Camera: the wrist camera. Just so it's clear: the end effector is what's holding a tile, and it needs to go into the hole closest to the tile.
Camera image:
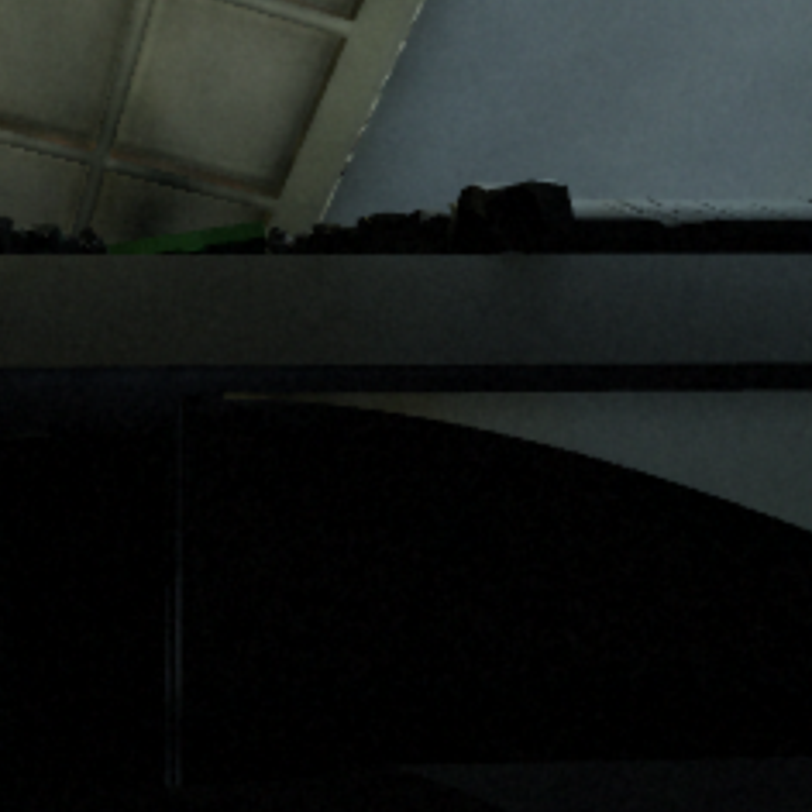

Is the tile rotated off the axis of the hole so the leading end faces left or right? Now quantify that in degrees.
0°

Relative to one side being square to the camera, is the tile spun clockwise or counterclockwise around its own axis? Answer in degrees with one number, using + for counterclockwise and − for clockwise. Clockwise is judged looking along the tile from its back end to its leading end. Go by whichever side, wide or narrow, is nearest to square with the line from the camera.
10

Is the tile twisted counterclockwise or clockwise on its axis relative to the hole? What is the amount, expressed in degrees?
Counterclockwise, 27°

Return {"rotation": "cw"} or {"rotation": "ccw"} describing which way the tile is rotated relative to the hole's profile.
{"rotation": "ccw"}

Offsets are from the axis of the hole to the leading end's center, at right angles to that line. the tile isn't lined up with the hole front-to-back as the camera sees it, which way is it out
forward, toward the camera

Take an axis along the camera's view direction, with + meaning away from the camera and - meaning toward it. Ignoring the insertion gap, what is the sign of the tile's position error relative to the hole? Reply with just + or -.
-

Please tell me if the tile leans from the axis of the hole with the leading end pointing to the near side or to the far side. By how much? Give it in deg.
Far side, 1°

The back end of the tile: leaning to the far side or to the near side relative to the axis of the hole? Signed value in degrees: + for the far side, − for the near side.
-1

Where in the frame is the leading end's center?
(189, 305)

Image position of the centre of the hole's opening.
(166, 260)

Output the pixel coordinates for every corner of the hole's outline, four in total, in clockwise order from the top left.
(104, 168), (273, 212), (219, 340), (65, 305)

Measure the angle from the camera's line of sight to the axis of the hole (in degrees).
35°

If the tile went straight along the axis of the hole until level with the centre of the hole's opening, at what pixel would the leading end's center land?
(188, 255)
